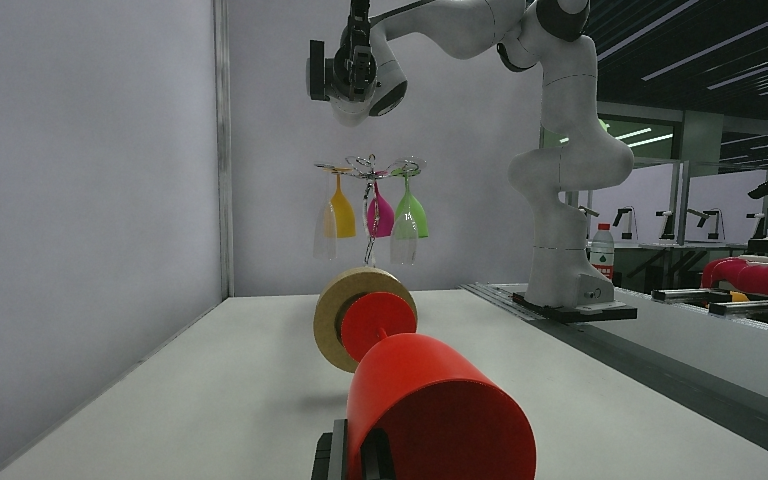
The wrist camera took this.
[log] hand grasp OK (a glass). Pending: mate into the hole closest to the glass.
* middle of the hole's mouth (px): x=367, y=323
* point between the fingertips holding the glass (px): x=353, y=446
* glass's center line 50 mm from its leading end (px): x=389, y=351
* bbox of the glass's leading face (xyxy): [341, 291, 415, 366]
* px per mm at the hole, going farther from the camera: 0.8
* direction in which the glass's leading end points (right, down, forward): [-0.19, -0.05, 0.98]
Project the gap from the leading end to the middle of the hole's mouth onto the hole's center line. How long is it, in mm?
Hard to tell from this far: about 29 to 64 mm. A closer look would help.
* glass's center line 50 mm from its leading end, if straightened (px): x=389, y=352
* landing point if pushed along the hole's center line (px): x=372, y=312
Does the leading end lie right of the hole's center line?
yes
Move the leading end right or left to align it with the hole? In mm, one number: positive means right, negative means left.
-10
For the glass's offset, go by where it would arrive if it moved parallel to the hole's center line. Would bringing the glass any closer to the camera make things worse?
Yes
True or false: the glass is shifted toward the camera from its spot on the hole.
True
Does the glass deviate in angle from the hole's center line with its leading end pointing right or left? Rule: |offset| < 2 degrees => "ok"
ok
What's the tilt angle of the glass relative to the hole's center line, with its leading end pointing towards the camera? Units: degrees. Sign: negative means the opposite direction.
-1
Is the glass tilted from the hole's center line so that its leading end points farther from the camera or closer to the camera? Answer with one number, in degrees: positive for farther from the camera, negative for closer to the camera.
1
